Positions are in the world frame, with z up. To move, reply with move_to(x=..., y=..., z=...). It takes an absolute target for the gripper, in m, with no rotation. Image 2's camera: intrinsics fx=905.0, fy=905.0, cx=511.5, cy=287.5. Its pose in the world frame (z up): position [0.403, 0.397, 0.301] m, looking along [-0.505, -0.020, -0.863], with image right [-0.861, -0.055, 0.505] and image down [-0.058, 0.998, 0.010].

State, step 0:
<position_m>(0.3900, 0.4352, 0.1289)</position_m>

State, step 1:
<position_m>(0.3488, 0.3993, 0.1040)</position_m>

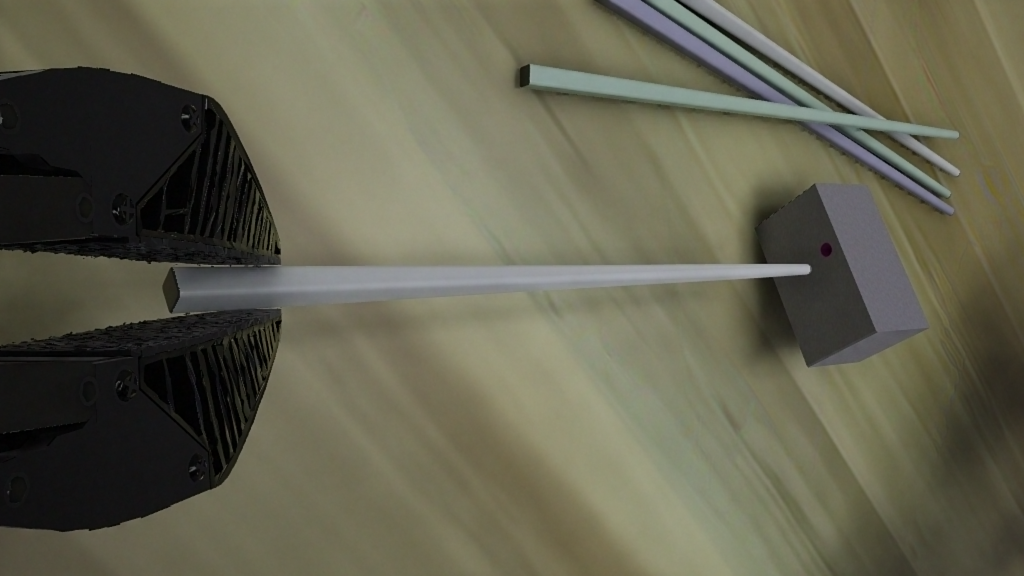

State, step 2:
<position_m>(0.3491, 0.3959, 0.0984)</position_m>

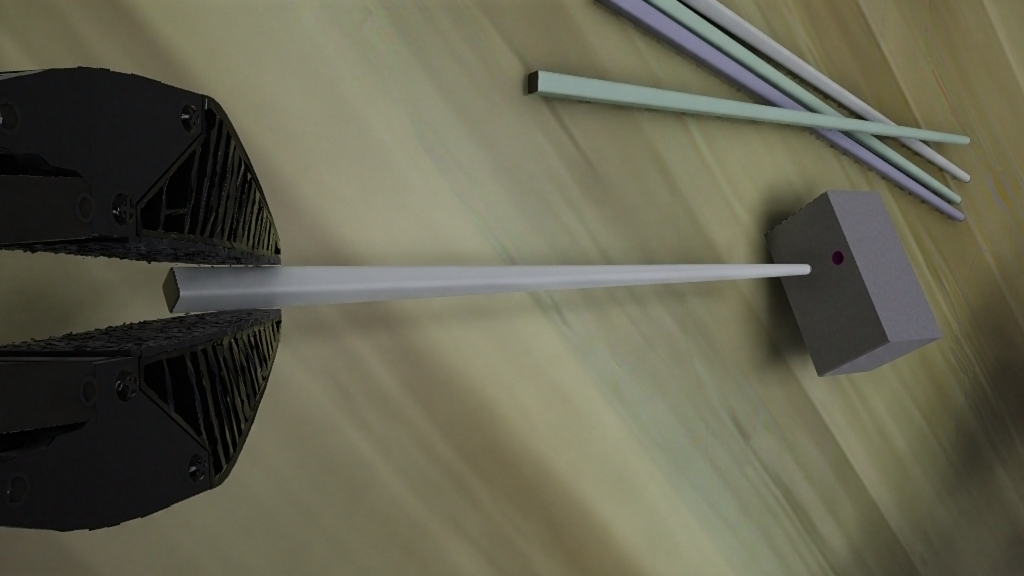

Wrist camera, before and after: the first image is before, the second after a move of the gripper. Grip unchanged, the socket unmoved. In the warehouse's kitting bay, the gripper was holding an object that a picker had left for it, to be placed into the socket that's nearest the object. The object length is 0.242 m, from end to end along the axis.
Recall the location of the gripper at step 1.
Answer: (0.3488, 0.3993, 0.1040)
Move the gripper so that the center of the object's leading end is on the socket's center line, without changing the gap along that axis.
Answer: move_to(x=0.3495, y=0.3919, z=0.0984)
